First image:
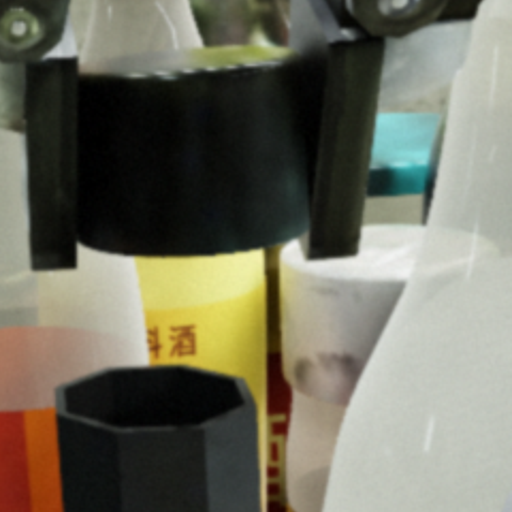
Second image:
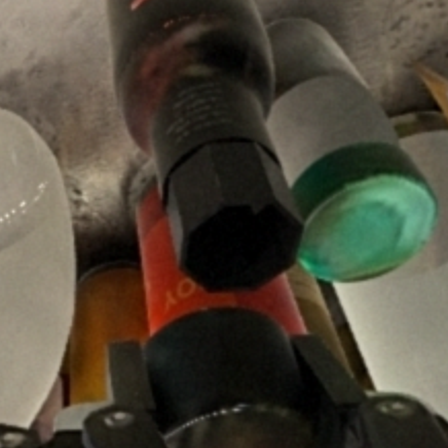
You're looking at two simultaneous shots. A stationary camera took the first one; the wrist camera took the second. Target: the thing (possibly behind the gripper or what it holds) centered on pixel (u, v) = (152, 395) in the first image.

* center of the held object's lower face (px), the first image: (189, 230)
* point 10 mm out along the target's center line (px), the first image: (148, 327)
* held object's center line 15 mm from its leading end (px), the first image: (184, 130)
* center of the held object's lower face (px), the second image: (212, 360)
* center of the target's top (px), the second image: (239, 248)
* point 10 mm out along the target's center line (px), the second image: (248, 278)
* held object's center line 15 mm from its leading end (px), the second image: (224, 414)
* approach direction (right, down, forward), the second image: [-0.04, -0.73, 0.68]
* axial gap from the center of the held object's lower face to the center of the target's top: 20.1 mm
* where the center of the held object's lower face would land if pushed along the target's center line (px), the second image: (198, 297)
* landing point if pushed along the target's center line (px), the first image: (196, 360)

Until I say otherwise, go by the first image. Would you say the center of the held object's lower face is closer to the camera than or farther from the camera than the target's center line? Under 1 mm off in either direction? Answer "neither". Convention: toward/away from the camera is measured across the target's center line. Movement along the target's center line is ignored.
farther

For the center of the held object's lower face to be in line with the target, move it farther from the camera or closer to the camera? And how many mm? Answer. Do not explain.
15.4 mm closer

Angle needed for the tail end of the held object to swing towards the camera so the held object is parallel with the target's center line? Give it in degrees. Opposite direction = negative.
0

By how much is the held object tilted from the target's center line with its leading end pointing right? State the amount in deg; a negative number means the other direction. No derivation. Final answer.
0

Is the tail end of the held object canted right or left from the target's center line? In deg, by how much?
0°

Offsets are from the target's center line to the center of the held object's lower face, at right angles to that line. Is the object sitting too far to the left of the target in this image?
No

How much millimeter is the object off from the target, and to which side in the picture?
6.6 mm to the right

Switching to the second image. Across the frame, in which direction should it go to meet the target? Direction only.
right

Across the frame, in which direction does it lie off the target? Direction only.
left
